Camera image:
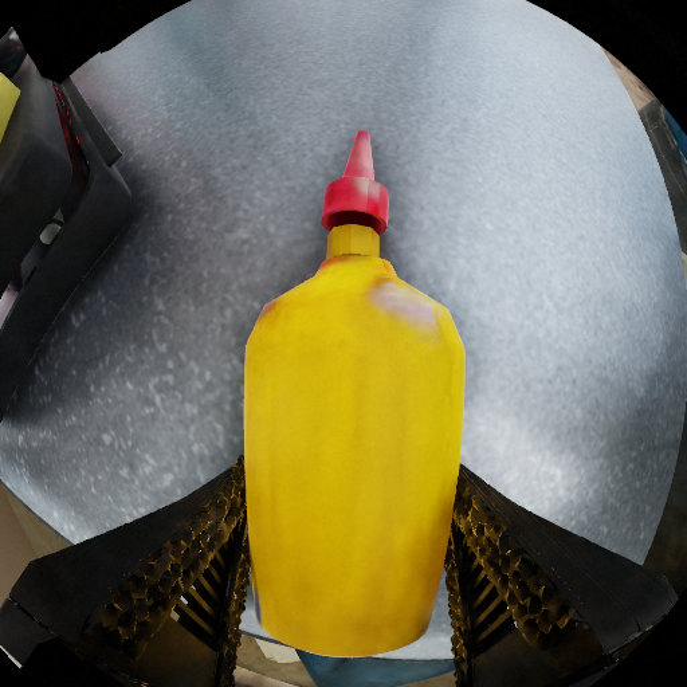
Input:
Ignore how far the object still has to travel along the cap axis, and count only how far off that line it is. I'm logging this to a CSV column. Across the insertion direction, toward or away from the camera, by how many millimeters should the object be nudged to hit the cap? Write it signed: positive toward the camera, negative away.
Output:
2.1

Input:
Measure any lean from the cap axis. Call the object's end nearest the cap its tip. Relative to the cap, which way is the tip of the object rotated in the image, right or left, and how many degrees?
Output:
Left, 4.3 degrees

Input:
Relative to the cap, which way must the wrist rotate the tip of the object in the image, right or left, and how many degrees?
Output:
Right, 4.3 degrees

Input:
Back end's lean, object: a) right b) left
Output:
a
